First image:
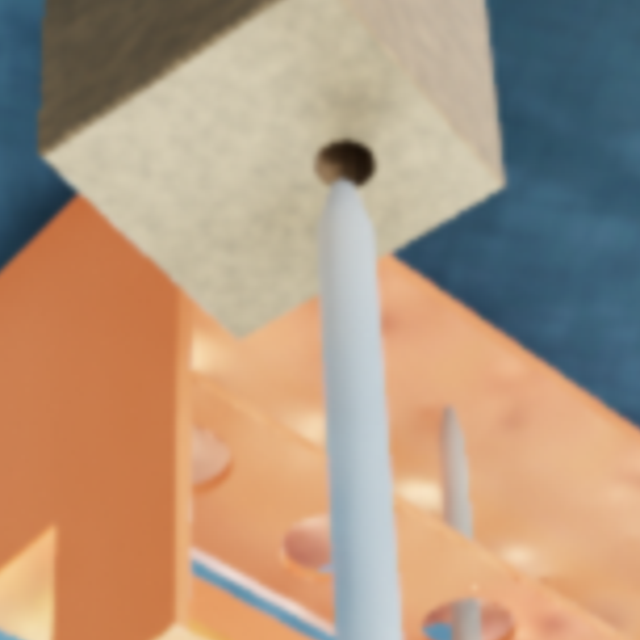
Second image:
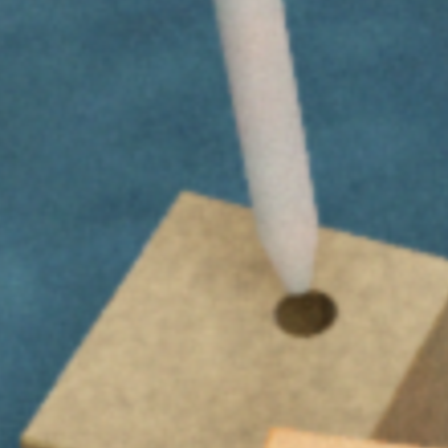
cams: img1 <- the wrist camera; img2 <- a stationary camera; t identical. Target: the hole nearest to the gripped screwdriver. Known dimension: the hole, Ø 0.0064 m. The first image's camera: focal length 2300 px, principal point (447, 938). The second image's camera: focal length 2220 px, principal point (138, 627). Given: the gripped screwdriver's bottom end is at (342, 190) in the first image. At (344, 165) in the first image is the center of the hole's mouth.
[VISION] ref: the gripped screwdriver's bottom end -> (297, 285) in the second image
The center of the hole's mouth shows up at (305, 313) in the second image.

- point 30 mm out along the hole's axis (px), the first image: (356, 378)
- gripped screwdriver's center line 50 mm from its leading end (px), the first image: (362, 530)
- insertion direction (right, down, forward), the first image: [-0.06, -0.85, 0.52]
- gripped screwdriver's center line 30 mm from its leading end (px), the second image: (252, 29)
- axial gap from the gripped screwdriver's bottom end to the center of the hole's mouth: 4.0 mm
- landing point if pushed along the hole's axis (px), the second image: (301, 313)
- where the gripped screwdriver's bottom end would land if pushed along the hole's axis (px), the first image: (341, 163)
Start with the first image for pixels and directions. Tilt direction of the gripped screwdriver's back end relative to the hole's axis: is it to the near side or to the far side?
near side
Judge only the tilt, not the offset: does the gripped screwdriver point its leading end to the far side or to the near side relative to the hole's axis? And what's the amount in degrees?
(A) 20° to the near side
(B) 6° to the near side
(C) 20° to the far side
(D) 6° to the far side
D
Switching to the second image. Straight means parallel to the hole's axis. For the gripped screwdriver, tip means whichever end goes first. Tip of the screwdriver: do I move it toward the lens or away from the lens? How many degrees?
Away from the lens, 5°
